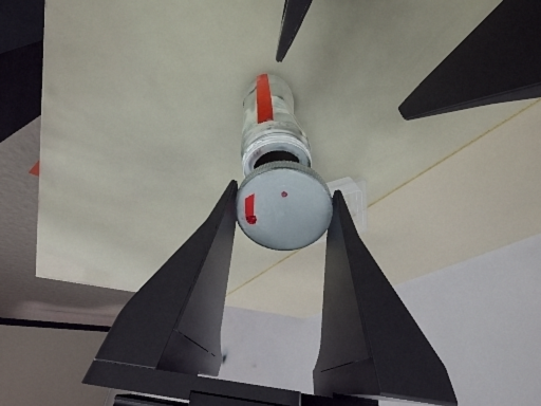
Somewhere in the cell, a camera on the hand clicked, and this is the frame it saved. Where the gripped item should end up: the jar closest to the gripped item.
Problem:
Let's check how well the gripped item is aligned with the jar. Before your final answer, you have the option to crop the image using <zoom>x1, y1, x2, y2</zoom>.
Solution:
<zoom>220, 70, 410, 260</zoom>
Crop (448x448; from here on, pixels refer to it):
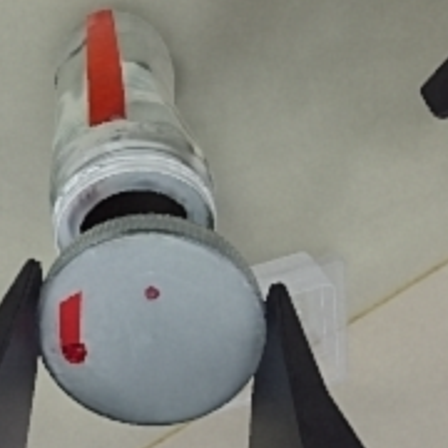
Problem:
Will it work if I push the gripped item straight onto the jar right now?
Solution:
Not yet. Tilt the gripped item's back end 6° right and 18° farther from the camera, pivoting on its leading end. Then guide it straight on.
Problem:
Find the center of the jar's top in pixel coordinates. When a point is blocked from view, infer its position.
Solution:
(135, 239)
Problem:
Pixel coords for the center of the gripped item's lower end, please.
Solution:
(149, 317)
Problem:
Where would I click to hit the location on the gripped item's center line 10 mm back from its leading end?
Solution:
(148, 340)
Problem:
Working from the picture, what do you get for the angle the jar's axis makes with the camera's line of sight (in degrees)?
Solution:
40°
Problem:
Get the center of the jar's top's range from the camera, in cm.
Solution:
14.0 cm
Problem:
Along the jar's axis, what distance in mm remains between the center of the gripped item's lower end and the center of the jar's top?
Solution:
29.1 mm
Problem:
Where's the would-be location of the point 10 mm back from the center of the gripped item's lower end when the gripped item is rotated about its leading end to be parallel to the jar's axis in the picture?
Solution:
(154, 350)
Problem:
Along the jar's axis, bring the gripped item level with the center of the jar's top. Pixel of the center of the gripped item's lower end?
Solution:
(138, 240)
